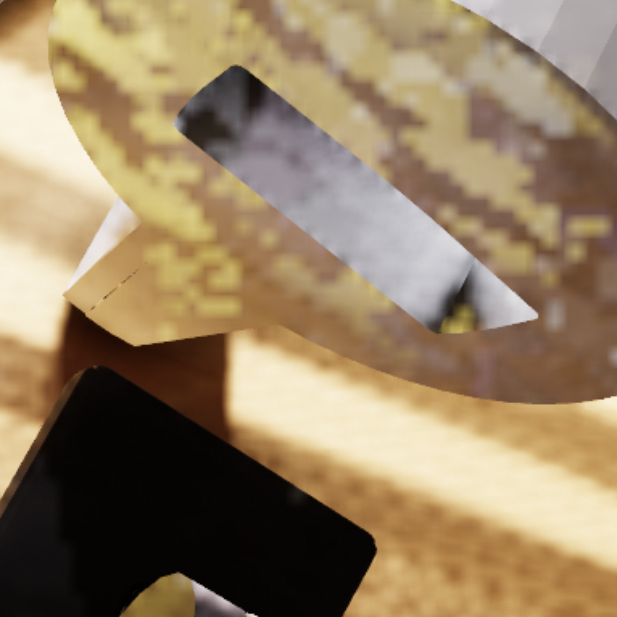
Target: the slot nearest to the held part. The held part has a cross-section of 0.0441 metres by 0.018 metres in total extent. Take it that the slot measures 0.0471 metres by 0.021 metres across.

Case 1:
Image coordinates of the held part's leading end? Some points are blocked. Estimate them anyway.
[224, 454]
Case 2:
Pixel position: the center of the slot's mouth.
[353, 216]
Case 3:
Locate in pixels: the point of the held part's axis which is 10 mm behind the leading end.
[187, 522]
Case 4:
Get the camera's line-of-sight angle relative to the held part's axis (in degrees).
79
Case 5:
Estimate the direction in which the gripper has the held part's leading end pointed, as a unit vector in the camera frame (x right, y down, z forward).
[0.48, -0.87, 0.07]
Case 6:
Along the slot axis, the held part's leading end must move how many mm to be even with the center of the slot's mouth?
28.3 mm
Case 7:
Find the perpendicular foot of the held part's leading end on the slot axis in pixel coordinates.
[246, 419]
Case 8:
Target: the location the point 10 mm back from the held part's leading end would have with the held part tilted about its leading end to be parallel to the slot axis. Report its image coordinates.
[188, 521]
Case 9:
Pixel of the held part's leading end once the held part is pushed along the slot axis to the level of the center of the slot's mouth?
[322, 271]
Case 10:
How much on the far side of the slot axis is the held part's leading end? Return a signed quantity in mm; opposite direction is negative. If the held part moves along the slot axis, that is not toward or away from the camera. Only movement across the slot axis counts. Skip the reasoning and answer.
17.2
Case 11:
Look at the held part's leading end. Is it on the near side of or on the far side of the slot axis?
far side
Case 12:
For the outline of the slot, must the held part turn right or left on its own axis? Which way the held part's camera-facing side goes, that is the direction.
right
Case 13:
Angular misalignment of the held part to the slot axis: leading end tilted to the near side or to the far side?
near side
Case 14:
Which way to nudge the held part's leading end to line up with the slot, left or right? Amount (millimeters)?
0.3 mm right
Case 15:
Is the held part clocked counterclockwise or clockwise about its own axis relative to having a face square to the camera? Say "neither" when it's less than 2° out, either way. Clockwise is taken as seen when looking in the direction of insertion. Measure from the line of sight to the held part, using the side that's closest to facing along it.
clockwise
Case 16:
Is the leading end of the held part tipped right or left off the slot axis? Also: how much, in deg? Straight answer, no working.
1° right
